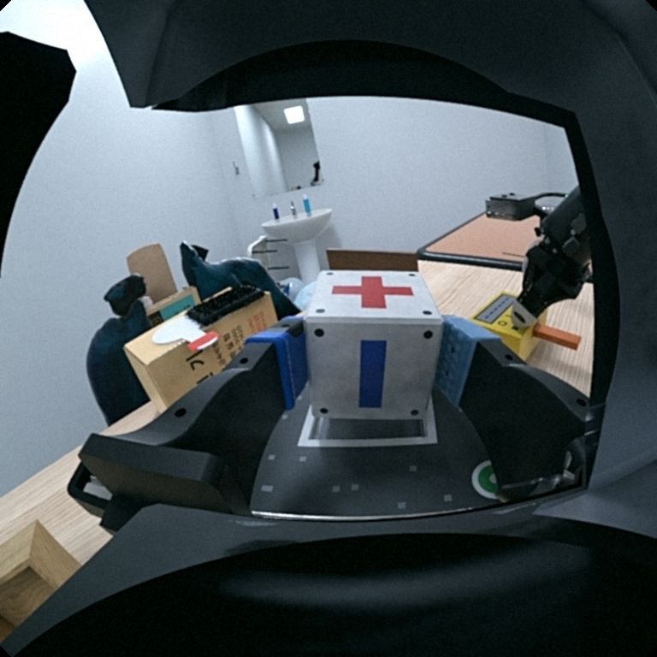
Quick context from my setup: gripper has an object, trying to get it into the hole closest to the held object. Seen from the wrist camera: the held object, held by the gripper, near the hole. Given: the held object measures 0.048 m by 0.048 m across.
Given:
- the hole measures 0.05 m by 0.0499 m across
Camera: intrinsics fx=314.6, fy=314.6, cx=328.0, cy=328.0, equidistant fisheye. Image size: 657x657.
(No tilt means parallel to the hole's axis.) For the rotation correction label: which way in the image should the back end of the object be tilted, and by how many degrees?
Left, 9°
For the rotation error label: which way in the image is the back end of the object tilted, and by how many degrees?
Right, 9°
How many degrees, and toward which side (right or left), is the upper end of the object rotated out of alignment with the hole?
9° to the right
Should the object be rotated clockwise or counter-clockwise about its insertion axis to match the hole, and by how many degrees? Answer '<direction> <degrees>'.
clockwise 4
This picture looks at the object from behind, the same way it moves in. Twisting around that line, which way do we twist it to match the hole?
Clockwise.
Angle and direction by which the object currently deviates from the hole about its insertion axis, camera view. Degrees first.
4° counterclockwise
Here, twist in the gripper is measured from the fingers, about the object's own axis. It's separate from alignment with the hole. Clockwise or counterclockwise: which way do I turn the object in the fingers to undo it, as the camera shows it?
counterclockwise
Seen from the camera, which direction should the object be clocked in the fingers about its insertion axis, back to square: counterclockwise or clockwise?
counterclockwise
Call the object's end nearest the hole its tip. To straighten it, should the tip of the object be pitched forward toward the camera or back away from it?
The tip should be pitched forward toward the camera.
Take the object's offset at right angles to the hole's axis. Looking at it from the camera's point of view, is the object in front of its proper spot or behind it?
behind
